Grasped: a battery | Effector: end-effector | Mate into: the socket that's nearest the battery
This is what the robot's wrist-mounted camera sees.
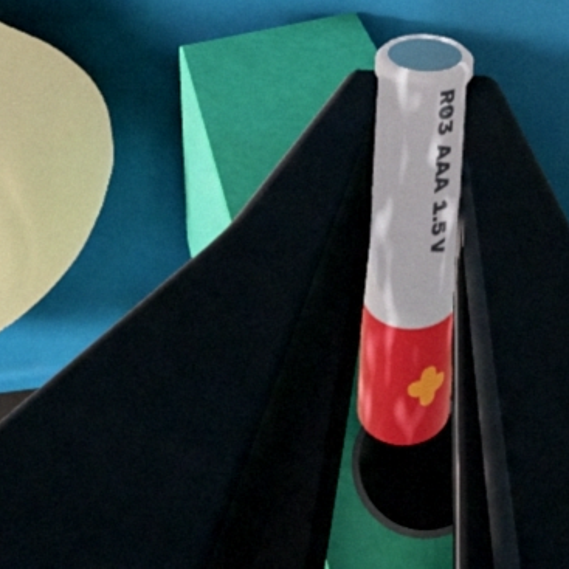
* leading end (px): (402, 418)
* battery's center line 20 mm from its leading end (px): (412, 258)
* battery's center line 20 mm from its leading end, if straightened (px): (411, 286)
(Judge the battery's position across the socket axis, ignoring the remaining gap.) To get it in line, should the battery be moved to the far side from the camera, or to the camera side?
To the camera side, 2.8 mm.
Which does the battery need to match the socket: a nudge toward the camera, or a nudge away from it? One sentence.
It needs a nudge toward the camera.
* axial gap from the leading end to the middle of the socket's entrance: 2.1 mm
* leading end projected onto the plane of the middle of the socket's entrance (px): (402, 431)
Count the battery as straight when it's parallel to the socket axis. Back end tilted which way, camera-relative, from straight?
Away from the camera.
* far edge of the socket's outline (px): (429, 395)
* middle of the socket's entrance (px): (425, 458)
